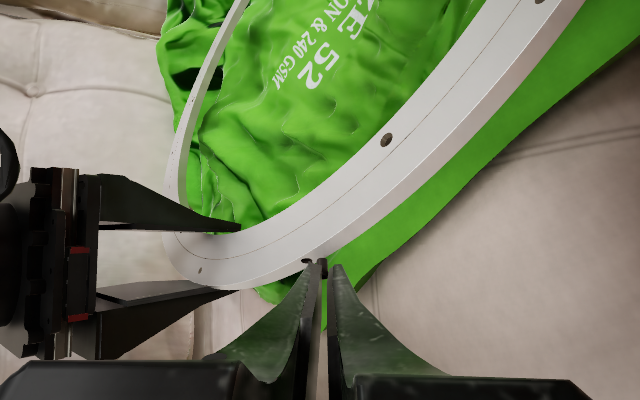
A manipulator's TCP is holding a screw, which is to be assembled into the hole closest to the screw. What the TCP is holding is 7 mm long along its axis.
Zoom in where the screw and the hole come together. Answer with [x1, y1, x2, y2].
[270, 200, 370, 300]
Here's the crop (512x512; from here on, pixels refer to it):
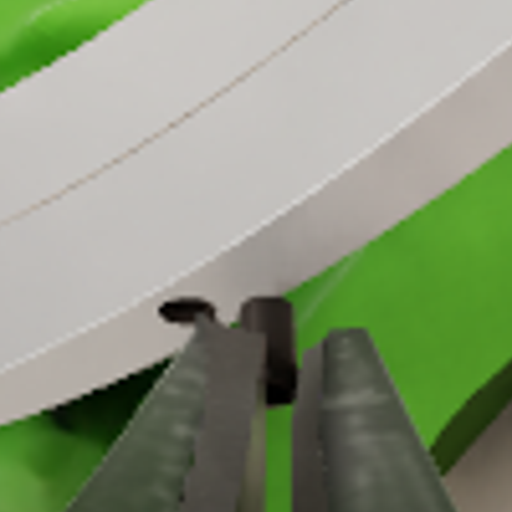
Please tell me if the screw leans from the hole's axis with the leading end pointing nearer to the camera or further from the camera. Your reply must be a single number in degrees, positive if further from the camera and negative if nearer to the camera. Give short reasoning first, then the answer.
If it were straight, the screw would be seen about 62° from end-on
It's seen about 57° from end-on
Its rear end leans 62 - 57 = 5° nearer to the camera, so its leading end points further from the camera
Answer: +5
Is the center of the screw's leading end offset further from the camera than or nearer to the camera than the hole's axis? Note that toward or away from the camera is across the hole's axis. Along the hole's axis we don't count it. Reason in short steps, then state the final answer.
Leading end at x=266, y=311, hole at x=188, y=311
Gap along the axis ≈ 1.8 mm
Pushed straight in, it lands at x=266, y=288
Its miss has a component of 22.6 px nearer to the camera
Scale that way ≈ 6.36 px/mm
Offset = 22.6 / 6.36 = 3.6 mm
Answer: nearer
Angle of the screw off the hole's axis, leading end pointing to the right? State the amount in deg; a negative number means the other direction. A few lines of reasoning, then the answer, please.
Leading end at x=266, y=311
10 mm back along its center line: x=270, y=430
If it were straight, that would be at x=267, y=437
The difference has a component of 2.0 px to the right
At about 14.16 px/mm, that's 2.0 / 14.16 = 0.1 mm
Its rear end leans asin(0.1 / 10) = 1° that way, so its leading end points to the left
Answer: -1
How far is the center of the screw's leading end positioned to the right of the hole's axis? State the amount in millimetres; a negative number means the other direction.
+5.8
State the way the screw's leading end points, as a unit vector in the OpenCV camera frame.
[-0.02, -0.75, 0.67]
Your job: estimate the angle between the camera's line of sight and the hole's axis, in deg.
62°
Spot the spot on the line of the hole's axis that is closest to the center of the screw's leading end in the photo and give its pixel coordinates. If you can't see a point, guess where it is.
x=187, y=333
